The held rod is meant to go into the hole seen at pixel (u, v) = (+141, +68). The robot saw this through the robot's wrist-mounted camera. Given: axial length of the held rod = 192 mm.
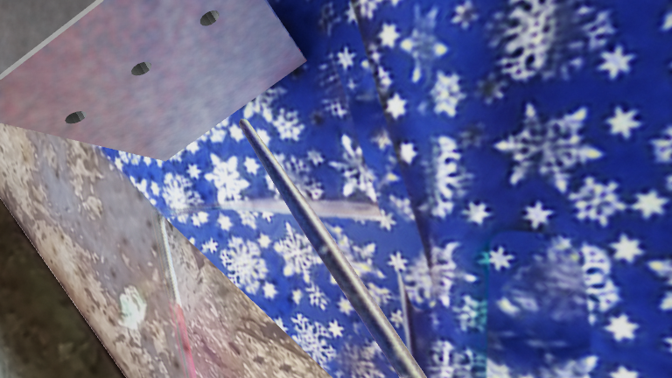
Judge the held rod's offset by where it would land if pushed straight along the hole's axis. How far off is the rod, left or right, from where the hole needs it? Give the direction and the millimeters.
14.2 mm right
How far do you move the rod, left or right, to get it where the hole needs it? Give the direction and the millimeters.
14.2 mm left
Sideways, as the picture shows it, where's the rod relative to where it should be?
Too far right
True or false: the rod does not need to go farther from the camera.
True
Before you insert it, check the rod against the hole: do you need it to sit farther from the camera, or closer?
Closer
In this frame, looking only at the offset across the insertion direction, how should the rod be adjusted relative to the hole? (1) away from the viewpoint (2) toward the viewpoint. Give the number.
2
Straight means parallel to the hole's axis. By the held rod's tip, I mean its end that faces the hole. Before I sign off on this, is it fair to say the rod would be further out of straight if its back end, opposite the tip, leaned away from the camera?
No
